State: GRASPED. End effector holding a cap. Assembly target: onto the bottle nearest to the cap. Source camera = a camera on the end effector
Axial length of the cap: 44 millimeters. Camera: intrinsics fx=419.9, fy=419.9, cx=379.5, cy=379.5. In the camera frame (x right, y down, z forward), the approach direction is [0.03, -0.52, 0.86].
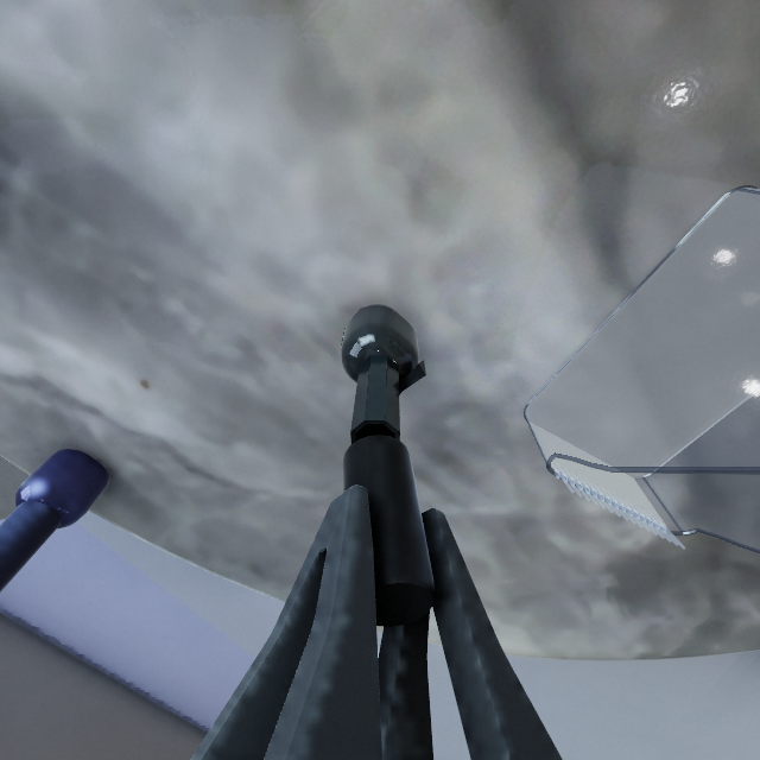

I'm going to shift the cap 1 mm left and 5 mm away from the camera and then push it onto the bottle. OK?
No. That move goes the wrong way. Tilt the cap's back end 7° left and 2° toward the camera, pivoting on its leading end. Move the cap 1 mm left and 5 mm toward the camera. Then guide it straight on.
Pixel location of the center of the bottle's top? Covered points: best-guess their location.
x=375, y=440
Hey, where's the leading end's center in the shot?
x=376, y=460
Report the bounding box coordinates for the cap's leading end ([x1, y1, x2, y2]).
[342, 434, 410, 484]
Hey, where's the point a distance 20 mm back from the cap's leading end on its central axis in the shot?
x=383, y=514
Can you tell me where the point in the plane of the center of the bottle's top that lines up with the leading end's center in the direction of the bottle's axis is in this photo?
x=376, y=451
